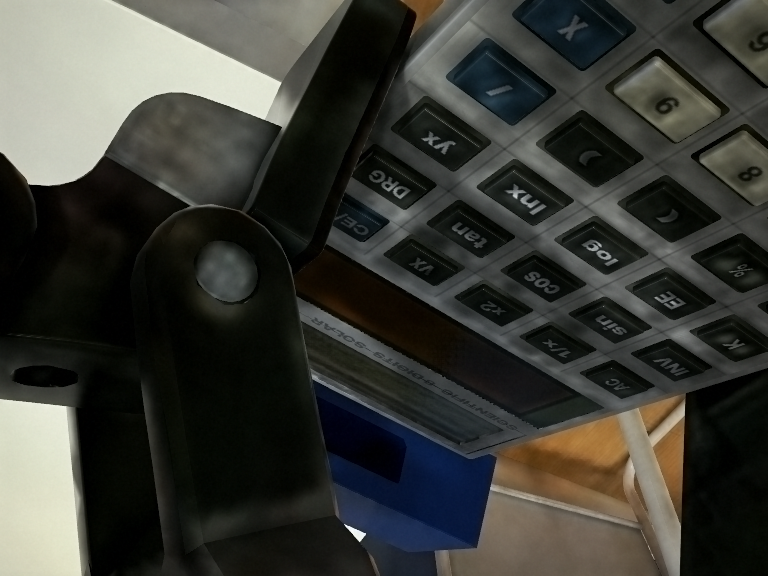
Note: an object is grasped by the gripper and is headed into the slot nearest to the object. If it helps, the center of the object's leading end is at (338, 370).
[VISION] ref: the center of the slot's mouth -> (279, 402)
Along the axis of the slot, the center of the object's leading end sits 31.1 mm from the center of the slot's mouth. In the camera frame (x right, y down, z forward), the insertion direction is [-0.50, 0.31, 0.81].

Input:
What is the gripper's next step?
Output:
Tilt the object's back end 5° toward the viewer, pivoting on its leading end. Shift the object 0.5 mm toward the bottom of the picture. Then slide it straight in.
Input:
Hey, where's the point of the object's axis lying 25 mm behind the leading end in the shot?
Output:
(410, 330)
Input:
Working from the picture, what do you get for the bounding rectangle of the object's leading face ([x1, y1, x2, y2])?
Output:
[170, 267, 477, 460]
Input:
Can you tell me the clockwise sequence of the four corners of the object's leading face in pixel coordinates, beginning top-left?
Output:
(189, 267), (477, 421), (469, 460), (170, 308)
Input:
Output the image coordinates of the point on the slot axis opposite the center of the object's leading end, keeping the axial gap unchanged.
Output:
(340, 372)
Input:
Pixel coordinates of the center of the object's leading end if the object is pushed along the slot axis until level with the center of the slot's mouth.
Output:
(278, 400)
